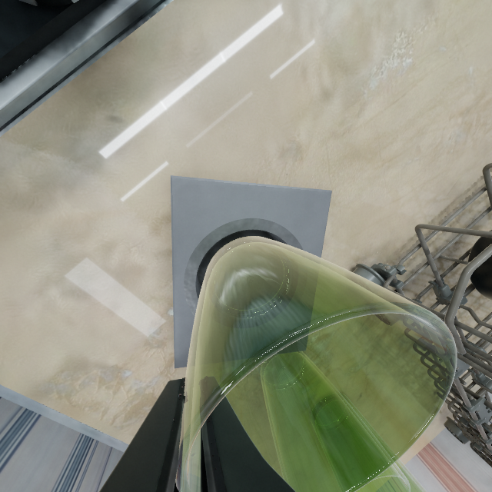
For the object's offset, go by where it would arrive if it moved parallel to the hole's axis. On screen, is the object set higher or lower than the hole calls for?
higher
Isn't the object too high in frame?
Yes
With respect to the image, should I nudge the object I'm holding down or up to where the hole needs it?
down
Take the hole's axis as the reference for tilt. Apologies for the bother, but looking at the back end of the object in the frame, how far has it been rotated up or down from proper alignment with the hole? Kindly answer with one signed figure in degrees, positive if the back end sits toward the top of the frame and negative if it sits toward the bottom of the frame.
-4.6°
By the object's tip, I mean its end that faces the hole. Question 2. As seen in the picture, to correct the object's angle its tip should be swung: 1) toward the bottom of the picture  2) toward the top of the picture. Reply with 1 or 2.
1
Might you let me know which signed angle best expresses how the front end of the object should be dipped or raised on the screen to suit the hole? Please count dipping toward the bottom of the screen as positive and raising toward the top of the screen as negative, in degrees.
+4.6°
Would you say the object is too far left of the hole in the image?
Yes
